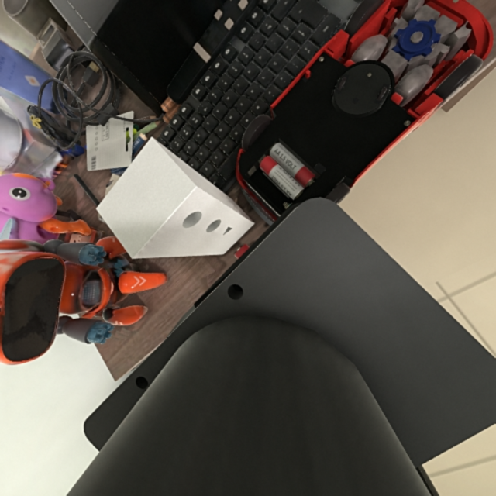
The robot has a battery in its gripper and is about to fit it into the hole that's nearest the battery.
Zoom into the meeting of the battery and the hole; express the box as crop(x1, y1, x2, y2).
crop(170, 180, 270, 280)
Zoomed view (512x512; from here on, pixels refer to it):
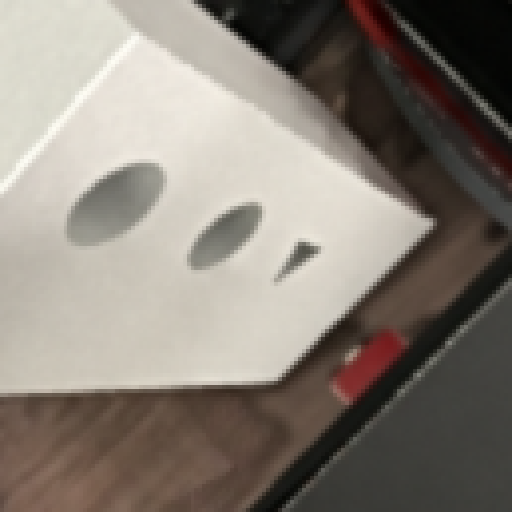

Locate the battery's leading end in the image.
(355, 351)

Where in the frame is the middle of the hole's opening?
(225, 237)

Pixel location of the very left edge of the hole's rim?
(190, 267)

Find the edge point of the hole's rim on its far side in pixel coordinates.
(237, 250)

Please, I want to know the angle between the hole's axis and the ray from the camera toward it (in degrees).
67

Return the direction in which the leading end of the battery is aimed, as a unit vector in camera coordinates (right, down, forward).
[-0.69, -0.72, 0.07]

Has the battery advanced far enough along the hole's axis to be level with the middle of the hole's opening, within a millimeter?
no

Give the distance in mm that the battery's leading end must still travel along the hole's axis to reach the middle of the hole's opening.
28.7 mm

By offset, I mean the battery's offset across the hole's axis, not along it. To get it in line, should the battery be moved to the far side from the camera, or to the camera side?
To the camera side, 3.5 mm.

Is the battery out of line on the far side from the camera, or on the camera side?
On the far side from the camera, 3.5 mm.
